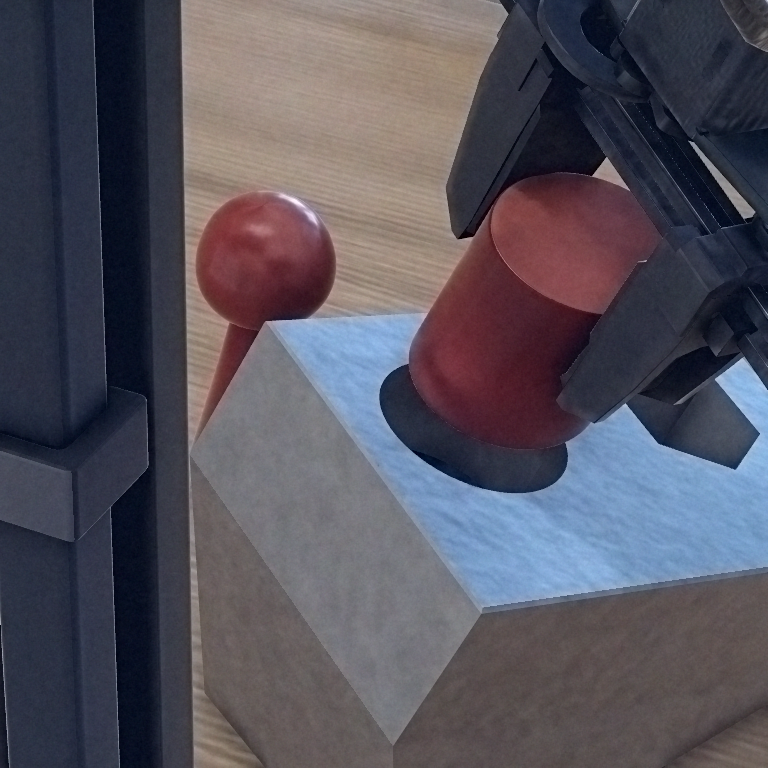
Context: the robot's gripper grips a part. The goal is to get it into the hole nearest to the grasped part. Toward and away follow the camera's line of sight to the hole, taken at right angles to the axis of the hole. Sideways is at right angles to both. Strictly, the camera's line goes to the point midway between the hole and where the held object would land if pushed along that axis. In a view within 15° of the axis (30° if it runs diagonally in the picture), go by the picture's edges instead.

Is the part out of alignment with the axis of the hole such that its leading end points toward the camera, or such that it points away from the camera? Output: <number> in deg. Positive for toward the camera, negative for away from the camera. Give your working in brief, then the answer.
If it were straight, the part would be seen about 59° from end-on
It's seen about 48° from end-on
Its back end leans 59 - 48 = 11° toward the camera, so its leading end points away from the camera
So: -11
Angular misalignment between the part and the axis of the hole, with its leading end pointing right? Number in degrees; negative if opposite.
1
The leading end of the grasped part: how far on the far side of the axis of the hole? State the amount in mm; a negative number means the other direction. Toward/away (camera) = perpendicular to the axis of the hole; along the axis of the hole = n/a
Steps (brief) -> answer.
Leading end at (503, 378), hole at (474, 425)
Gap along the axis ≈ 8.3 mm
Pushed straight in, it lands at (484, 409)
Its miss has a component of 18.9 px away from the camera
Scale that way ≈ 2.7 px/mm
Offset = 18.9 / 2.7 = 7.0 mm
So: 7.0
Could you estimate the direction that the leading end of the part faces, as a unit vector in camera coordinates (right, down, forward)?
[-0.36, 0.63, 0.69]
